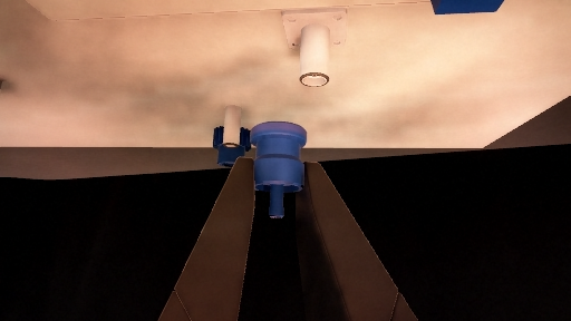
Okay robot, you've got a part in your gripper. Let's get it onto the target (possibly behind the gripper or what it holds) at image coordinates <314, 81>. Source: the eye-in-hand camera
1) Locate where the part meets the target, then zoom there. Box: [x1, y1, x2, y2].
[120, 0, 390, 270]
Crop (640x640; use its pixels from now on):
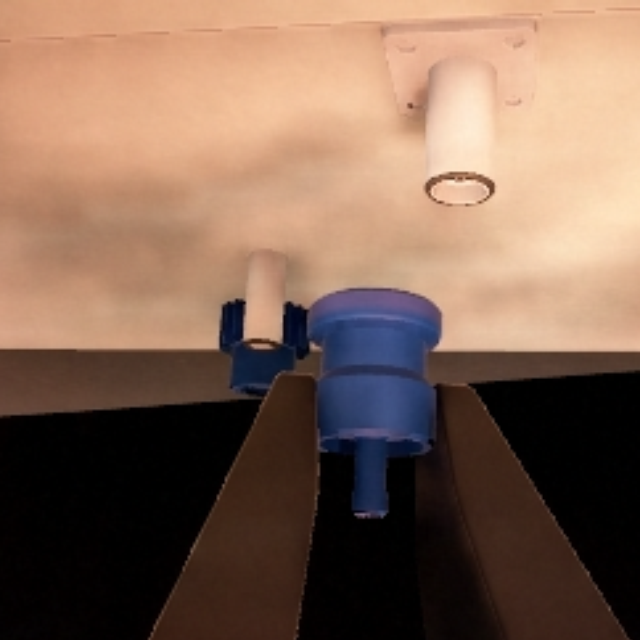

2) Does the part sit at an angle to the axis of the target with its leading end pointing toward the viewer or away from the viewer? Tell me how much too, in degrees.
3 degrees away

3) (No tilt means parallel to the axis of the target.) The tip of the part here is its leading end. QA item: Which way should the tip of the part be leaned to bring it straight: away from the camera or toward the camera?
The tip should be leaned 3° toward the camera.

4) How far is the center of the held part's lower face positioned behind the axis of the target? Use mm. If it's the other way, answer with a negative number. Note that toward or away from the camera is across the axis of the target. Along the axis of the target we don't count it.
-5.6

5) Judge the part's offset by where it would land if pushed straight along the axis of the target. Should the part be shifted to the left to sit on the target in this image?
No
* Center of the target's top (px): (459, 192)
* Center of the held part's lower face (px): (375, 311)
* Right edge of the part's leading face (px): (442, 312)
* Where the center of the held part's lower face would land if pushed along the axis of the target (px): (381, 168)
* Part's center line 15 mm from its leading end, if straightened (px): (369, 450)
